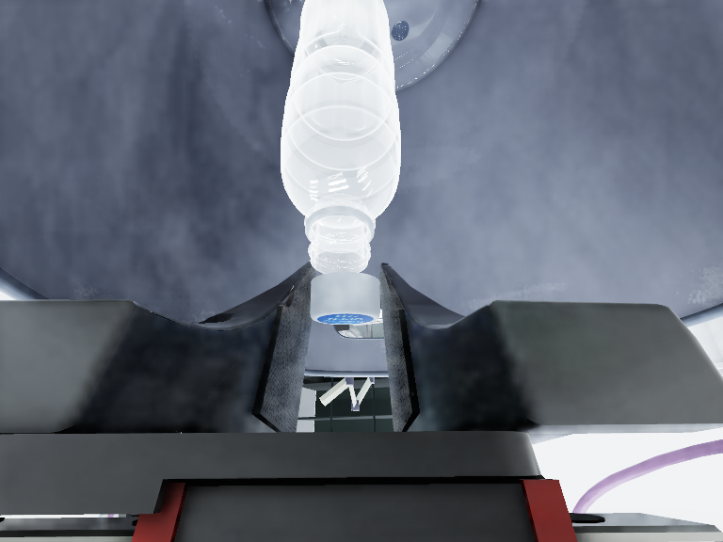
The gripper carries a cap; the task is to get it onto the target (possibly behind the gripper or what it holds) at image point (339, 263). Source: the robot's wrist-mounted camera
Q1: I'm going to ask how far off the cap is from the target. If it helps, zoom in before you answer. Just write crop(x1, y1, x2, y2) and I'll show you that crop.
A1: crop(290, 220, 420, 350)
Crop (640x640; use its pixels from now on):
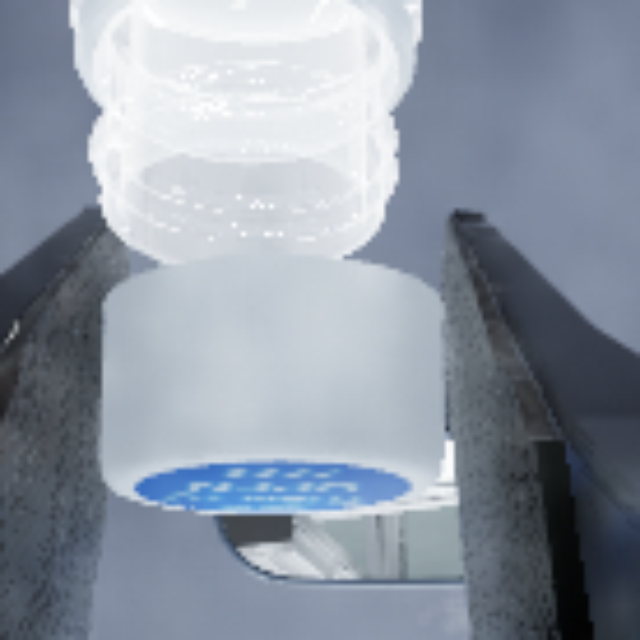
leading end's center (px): (273, 310)
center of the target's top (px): (243, 214)
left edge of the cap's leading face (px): (102, 310)
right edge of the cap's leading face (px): (442, 311)
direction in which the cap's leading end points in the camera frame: [-0.02, -0.94, 0.34]
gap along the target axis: 4.9 mm
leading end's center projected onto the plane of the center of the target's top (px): (274, 263)
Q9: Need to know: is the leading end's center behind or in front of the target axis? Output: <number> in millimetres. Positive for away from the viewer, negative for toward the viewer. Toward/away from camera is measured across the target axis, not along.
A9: 9.1
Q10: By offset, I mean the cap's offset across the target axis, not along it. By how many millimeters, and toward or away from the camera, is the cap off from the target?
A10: 9.1 mm away from the camera.
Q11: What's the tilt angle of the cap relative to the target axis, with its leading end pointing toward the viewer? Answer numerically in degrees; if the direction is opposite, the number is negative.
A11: 8
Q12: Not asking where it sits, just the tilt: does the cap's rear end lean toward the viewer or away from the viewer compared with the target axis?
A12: away
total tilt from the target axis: 8°
